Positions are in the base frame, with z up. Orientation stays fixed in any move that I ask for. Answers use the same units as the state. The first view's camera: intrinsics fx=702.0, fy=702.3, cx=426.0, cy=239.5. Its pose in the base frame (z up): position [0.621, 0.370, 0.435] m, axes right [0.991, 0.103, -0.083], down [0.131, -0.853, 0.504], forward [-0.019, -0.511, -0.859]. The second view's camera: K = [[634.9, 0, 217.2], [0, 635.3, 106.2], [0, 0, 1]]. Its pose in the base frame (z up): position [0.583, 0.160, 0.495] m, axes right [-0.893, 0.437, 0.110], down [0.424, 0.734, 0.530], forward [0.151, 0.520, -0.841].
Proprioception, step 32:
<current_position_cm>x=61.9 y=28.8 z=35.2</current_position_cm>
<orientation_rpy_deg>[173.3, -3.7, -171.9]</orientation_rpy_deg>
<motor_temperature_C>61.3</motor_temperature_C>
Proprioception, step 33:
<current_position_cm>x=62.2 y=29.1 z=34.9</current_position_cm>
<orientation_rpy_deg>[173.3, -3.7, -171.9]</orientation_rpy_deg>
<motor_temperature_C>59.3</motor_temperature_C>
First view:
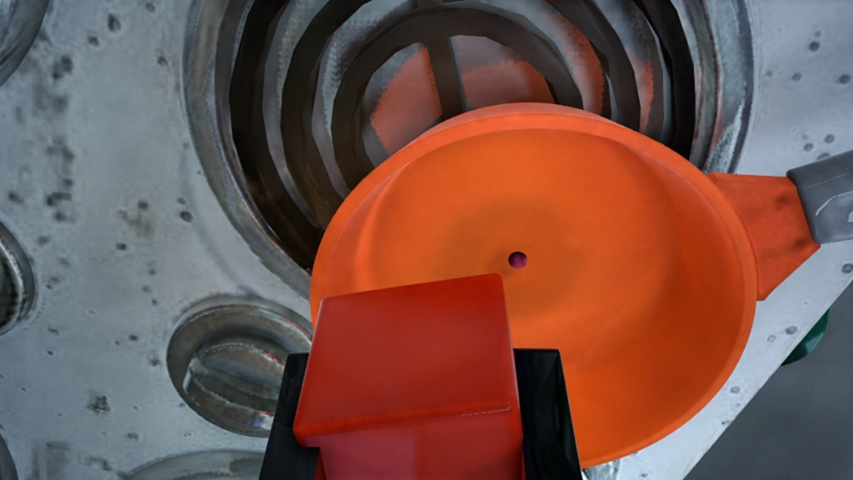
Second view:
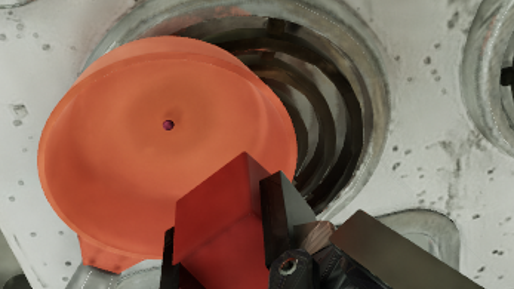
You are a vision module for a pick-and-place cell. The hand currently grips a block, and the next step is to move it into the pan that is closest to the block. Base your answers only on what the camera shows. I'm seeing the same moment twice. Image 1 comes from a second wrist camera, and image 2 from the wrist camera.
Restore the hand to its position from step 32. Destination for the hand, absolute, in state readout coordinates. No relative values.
x=61.9 y=28.8 z=35.2
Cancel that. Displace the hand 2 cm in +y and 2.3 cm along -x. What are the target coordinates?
x=59.9 y=31.1 z=34.9
